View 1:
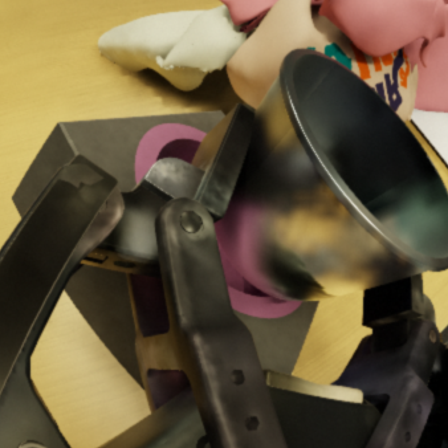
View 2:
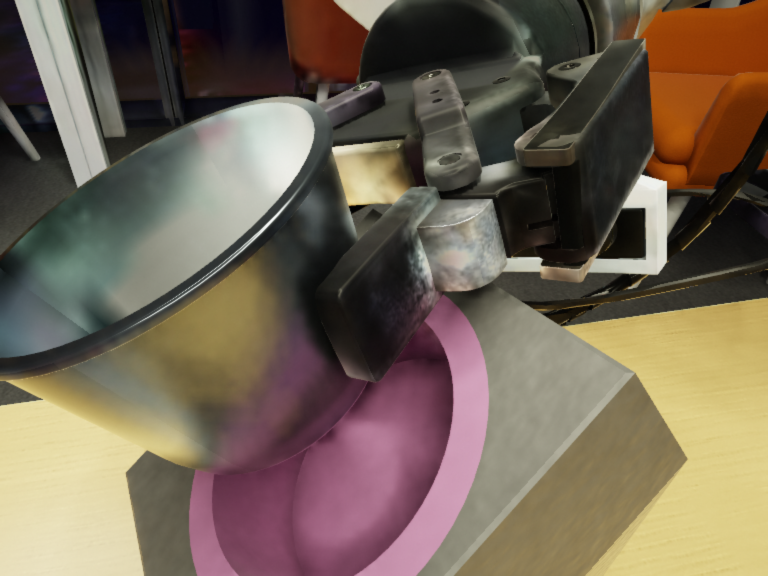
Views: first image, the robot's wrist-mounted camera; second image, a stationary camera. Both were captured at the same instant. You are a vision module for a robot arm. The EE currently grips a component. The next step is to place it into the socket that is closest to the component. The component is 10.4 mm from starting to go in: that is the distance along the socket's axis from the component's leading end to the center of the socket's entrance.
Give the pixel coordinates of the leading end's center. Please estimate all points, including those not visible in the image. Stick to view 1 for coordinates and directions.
(274, 229)
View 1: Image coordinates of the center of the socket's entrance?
(232, 212)
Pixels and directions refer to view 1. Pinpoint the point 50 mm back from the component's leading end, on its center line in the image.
(380, 151)
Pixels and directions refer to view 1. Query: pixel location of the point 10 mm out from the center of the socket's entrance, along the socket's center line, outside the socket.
(250, 197)
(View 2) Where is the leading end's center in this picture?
(276, 372)
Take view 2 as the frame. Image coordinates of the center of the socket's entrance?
(321, 429)
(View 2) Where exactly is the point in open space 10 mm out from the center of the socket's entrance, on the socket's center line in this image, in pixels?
(294, 411)
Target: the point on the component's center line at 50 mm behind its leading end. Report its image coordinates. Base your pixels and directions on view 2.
(150, 216)
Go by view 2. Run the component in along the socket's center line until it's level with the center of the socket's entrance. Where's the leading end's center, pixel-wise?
(303, 390)
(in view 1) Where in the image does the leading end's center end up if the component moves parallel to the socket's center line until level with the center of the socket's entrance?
(254, 243)
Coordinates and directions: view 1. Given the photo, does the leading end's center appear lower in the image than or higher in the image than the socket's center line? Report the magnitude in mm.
Lower, 14.8 mm
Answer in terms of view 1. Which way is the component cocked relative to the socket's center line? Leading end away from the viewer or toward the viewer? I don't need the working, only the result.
Away
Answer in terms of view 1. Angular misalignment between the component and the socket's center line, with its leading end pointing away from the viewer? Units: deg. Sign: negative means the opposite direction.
13
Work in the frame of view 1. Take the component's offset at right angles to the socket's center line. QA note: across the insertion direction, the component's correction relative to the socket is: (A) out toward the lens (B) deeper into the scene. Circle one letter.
B
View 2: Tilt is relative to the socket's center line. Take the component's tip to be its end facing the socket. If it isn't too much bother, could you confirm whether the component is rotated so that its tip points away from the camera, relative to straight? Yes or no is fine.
Yes
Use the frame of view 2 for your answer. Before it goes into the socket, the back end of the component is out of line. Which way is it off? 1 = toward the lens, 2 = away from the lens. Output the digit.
1
